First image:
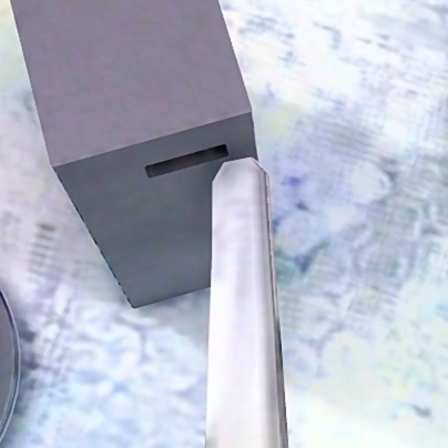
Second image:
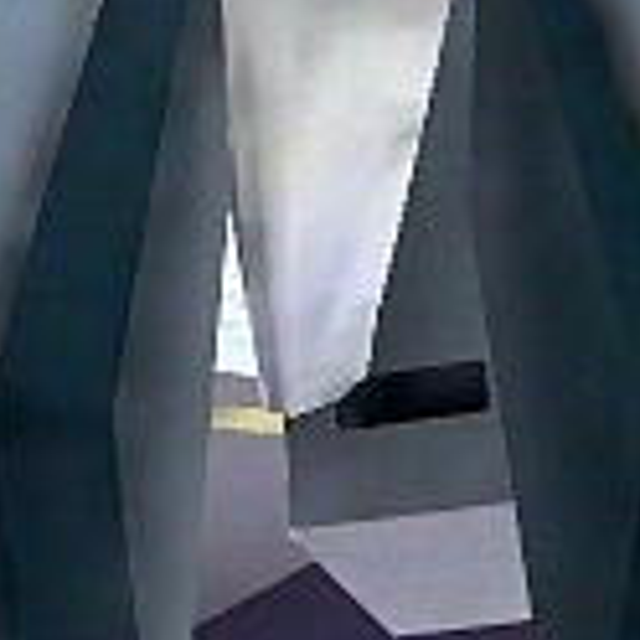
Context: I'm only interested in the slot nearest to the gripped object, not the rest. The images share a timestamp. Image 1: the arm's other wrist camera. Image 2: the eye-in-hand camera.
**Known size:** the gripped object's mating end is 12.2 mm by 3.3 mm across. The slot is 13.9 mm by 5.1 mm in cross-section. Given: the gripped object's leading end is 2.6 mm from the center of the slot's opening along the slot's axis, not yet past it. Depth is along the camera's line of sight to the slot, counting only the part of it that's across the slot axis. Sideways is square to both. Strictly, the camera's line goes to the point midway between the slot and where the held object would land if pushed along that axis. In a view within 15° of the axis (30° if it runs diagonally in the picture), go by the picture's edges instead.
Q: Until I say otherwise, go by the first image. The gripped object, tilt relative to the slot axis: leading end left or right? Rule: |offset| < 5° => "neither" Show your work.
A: Leading end at x=240, y=162
30 mm back along its center line: x=243, y=339
If it were straight, that would be at x=291, y=332
The difference has a component of 47.9 px left
At about 6.43 px/mm, that's 47.9 / 6.43 = 7.4 mm
Its back end leans asin(7.4 / 30) = 14° that way, so its leading end points right
=> right

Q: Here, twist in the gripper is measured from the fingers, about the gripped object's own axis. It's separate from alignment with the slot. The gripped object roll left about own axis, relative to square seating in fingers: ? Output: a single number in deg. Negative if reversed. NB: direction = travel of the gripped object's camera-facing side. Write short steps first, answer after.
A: Across its leading end, its midline runs from x=219, y=166 to x=261, y=158
Square in the fingers, that would run from x=217, y=162 to x=262, y=161
So it's rolled about 23° left
=> 23

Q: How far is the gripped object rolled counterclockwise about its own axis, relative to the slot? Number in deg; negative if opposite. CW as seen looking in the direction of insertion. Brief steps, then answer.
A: Across its leading end, its midline runs from x=219, y=166 to x=261, y=158
Matched to the slot, that would run from x=217, y=163 to x=262, y=161
So it's rolled about 20° counterclockwise
=> 20

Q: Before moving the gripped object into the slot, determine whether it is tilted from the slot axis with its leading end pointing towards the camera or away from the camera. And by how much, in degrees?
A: away, 1°
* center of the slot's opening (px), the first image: x=186, y=161
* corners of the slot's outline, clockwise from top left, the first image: x=143, y=166, x=226, y=143, x=228, y=156, x=148, y=178
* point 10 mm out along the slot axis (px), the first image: x=202, y=216
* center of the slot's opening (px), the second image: x=410, y=395
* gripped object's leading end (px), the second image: x=313, y=395
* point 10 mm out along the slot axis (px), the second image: x=389, y=356
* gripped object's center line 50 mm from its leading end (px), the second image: x=325, y=113
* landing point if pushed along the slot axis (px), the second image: x=320, y=404
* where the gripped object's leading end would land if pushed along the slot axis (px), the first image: x=235, y=148
